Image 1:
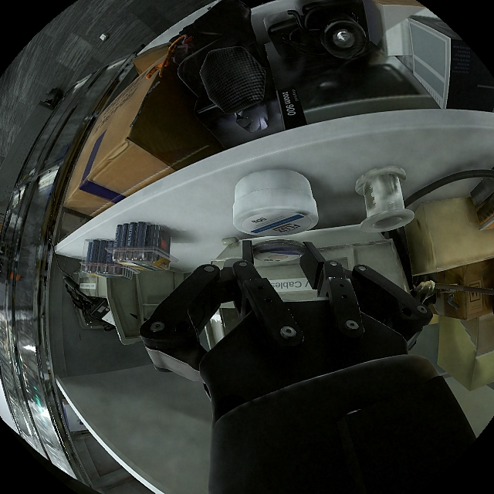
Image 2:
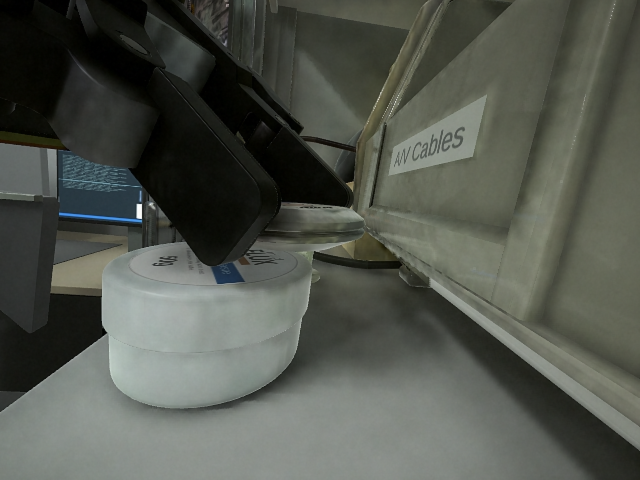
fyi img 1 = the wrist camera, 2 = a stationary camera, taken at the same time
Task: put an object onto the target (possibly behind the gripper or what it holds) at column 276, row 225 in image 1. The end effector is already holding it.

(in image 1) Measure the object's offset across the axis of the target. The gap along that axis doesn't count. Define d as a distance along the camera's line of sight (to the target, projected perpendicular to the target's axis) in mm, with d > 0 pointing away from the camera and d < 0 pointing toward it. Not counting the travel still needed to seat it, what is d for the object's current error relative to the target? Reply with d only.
20.7
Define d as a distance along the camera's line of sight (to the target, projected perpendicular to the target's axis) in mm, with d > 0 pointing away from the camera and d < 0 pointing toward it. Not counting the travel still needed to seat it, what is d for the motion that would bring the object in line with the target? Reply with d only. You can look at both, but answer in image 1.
-20.7
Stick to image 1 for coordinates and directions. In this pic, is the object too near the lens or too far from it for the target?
Too far
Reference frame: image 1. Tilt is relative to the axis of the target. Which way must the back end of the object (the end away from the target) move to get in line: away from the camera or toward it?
Away from the camera
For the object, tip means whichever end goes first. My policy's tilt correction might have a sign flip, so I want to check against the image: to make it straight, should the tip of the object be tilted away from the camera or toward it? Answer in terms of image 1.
The tip should be tilted toward the camera.
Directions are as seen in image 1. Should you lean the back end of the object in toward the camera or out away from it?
away
